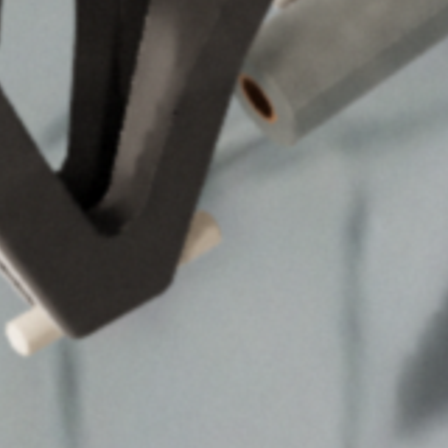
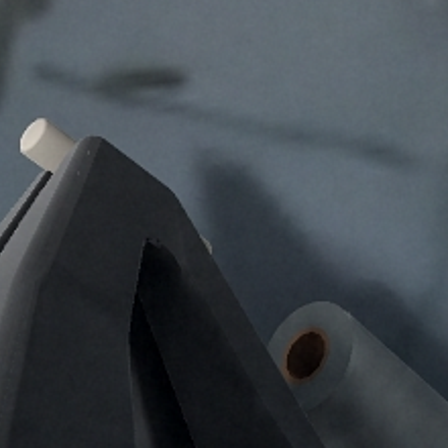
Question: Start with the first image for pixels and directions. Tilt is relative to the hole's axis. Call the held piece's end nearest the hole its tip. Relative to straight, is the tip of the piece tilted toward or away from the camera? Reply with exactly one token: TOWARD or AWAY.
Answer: AWAY
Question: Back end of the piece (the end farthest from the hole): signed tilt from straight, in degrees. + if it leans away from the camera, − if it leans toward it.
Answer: -4°
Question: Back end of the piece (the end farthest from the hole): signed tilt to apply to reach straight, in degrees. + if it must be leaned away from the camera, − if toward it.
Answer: 4°
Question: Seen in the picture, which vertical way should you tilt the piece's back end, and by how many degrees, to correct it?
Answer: Down, 4°
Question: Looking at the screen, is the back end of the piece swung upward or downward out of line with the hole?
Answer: upward
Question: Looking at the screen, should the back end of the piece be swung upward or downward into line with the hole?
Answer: downward
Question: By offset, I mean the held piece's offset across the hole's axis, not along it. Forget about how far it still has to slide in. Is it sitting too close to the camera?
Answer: No
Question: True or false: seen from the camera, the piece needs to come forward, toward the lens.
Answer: True
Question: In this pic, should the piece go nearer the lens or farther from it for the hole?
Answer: Nearer
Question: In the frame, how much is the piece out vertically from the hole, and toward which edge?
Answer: 9 mm, toward the bottom edge
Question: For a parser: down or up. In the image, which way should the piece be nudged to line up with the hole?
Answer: up
